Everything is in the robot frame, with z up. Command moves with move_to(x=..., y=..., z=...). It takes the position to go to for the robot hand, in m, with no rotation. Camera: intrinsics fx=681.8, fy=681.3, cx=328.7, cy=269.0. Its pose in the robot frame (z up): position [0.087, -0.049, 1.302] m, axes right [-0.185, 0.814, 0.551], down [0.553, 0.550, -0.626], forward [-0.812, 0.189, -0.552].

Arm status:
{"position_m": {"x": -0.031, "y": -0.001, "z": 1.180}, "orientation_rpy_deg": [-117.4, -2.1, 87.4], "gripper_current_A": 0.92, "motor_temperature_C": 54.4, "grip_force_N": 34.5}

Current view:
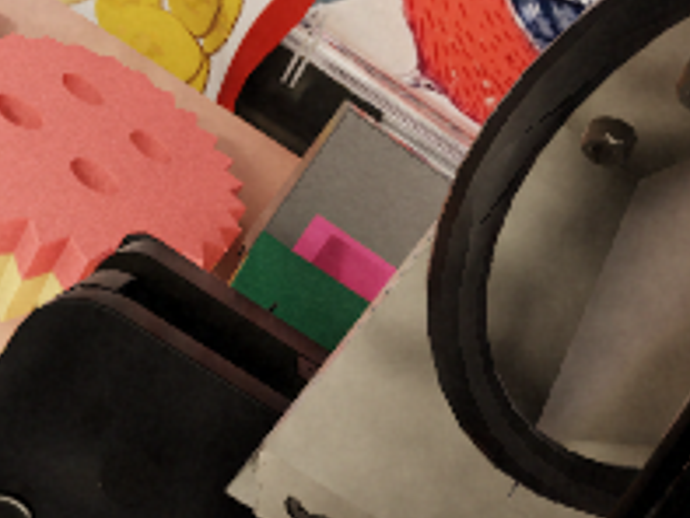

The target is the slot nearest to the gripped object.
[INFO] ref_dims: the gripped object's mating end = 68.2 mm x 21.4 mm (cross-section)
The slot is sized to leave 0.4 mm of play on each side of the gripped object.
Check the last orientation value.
[-117.4, -2.1, 87.4]
